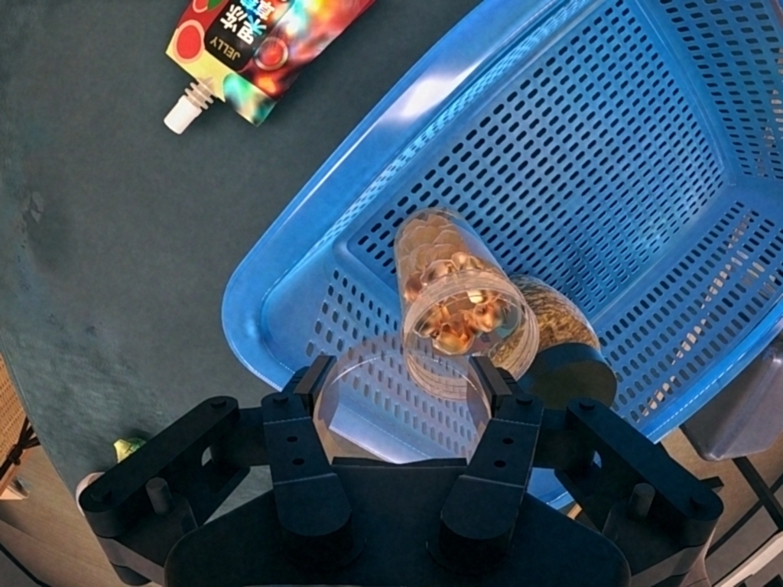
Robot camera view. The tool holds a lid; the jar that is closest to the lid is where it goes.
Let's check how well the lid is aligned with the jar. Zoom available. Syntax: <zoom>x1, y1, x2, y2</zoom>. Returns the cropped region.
<zoom>190, 50, 660, 520</zoom>
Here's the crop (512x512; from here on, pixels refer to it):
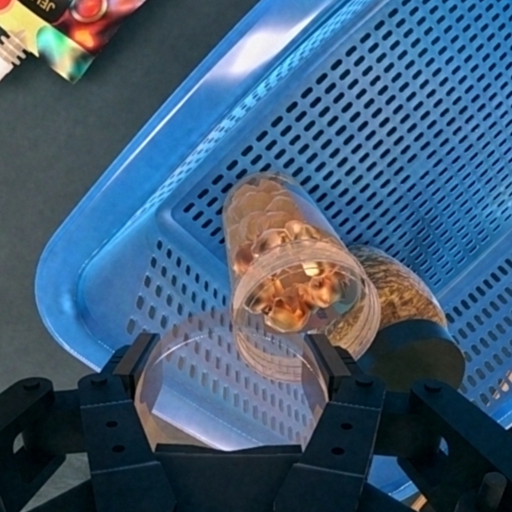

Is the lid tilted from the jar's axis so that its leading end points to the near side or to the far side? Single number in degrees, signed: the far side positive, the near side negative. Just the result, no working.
15

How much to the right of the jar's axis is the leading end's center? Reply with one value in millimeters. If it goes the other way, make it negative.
-30

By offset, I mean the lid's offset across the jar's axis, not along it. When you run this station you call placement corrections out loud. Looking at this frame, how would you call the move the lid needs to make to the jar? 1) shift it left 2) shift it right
2

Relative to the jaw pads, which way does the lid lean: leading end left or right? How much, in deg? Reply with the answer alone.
1° left
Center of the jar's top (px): (309, 327)
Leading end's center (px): (231, 392)
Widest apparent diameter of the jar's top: 151 px
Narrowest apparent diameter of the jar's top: 119 px
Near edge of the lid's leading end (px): (209, 310)
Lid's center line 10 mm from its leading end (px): (231, 409)
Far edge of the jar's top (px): (317, 381)
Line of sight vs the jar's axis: 38°
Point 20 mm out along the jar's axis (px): (322, 363)
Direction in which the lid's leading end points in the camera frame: [0.03, -0.22, 0.97]
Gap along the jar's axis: 27 mm
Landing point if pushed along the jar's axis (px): (226, 339)
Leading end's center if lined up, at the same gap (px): (327, 377)
